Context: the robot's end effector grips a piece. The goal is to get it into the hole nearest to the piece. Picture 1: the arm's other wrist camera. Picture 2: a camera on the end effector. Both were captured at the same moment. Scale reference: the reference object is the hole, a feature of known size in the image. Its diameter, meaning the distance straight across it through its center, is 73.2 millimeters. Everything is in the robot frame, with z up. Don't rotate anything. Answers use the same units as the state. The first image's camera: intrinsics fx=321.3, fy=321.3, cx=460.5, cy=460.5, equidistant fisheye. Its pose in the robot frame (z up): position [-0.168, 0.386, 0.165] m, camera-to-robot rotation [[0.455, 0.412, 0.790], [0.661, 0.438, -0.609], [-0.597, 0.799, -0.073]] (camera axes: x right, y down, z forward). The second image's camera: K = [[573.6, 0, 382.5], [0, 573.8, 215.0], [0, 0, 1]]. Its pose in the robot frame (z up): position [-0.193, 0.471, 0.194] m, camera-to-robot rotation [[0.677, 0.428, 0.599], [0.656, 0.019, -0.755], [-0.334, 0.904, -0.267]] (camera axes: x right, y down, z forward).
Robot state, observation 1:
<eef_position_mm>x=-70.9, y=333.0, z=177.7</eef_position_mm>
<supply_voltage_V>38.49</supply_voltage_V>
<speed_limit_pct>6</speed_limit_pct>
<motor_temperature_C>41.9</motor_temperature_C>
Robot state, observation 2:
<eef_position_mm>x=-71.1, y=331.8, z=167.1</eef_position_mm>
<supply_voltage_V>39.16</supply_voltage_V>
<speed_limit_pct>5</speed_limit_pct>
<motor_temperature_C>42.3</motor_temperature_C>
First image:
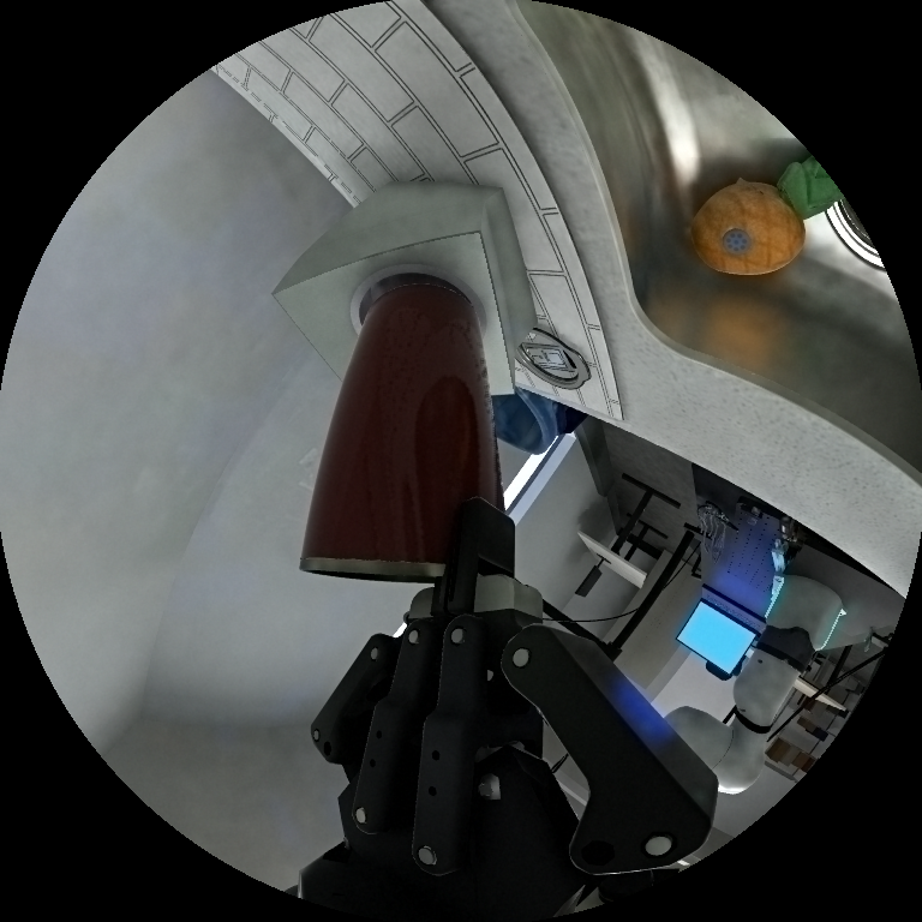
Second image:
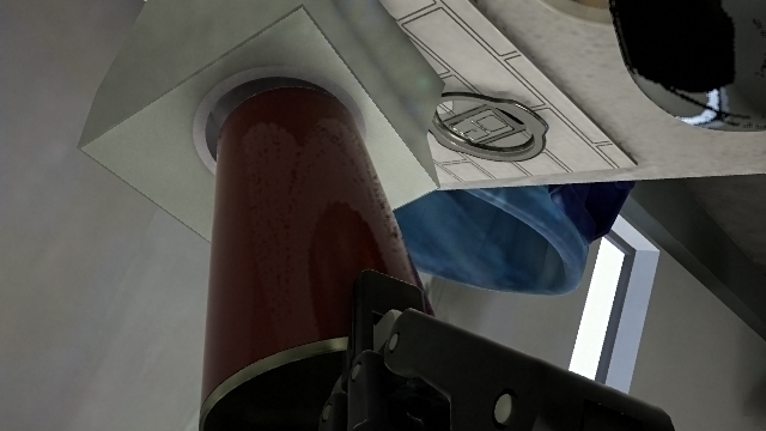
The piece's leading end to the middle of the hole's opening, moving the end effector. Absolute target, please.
x=-74.0, y=327.8, z=166.4
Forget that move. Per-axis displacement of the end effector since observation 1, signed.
x=-0.2, y=-1.2, z=-10.6
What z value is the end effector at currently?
167.1
